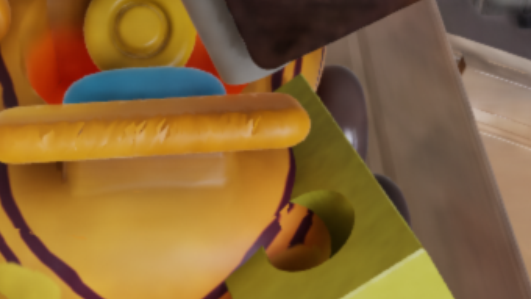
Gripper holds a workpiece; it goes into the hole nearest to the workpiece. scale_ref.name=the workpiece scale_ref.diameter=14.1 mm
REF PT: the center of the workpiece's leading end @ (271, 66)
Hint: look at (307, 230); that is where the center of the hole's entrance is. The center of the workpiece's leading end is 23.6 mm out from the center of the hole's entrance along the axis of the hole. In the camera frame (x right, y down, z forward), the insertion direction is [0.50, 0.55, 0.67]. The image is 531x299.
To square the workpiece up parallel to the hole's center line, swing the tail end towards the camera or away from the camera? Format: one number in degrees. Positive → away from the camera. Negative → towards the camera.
-16
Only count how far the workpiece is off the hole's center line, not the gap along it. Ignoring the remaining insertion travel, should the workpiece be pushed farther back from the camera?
No.
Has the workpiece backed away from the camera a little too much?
Yes
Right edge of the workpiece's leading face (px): (316, 41)
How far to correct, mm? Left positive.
9 mm
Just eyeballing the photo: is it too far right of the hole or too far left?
It's too far right.
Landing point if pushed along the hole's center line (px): (338, 172)
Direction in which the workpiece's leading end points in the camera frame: [0.46, 0.76, 0.45]
